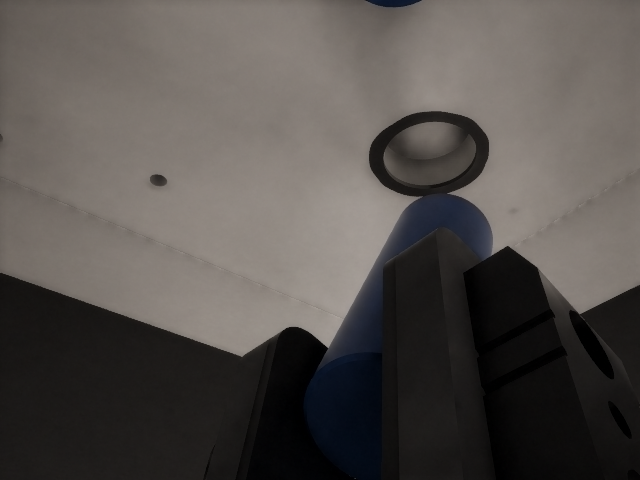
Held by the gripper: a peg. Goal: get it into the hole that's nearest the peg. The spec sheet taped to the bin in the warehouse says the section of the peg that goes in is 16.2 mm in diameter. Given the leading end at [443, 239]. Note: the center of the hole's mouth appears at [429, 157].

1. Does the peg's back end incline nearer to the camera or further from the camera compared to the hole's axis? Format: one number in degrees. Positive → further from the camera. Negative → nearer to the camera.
-31

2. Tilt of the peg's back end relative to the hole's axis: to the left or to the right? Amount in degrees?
left, 10°

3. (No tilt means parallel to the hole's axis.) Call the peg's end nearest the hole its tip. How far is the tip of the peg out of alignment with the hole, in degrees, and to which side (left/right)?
10 degrees, right
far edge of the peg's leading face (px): [443, 283]
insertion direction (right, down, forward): [0.02, -0.78, 0.62]
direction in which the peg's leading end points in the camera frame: [0.30, -0.37, 0.88]
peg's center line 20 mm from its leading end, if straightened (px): [456, 345]
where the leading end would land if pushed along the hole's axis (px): [432, 156]
